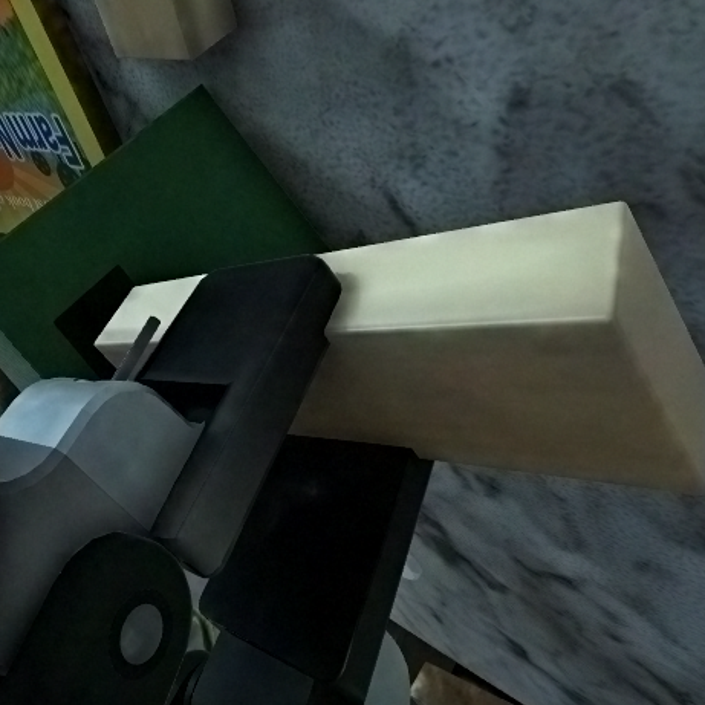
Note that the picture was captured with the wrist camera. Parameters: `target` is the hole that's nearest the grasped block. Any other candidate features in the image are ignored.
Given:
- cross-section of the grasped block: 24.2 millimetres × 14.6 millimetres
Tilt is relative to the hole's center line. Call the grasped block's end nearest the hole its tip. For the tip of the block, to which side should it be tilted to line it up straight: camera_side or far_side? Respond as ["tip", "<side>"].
["tip", "far_side"]
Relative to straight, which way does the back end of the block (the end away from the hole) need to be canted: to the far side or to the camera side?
Camera side
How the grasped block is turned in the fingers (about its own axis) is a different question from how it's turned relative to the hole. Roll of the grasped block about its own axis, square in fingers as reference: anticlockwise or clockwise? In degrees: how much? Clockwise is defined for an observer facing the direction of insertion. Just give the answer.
anticlockwise, 0.9°
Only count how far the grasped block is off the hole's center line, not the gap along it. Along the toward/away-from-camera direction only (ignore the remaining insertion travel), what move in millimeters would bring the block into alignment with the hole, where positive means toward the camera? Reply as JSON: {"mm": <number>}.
{"mm": 1.4}
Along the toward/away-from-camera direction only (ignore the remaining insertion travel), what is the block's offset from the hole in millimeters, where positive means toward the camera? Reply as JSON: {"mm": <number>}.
{"mm": -1.4}
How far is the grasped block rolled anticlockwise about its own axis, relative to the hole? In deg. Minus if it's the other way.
8.3
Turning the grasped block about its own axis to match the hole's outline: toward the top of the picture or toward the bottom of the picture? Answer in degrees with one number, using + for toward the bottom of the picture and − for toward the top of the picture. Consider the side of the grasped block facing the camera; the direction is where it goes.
-8.3
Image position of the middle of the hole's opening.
[129, 344]
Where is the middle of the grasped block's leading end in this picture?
[153, 356]
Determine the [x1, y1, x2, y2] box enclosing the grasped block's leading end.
[91, 285, 206, 427]
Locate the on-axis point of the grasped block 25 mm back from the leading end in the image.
[251, 355]
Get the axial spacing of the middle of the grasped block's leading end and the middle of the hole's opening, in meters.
0.0088 m
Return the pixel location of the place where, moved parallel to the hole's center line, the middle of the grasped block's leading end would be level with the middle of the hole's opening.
[136, 356]
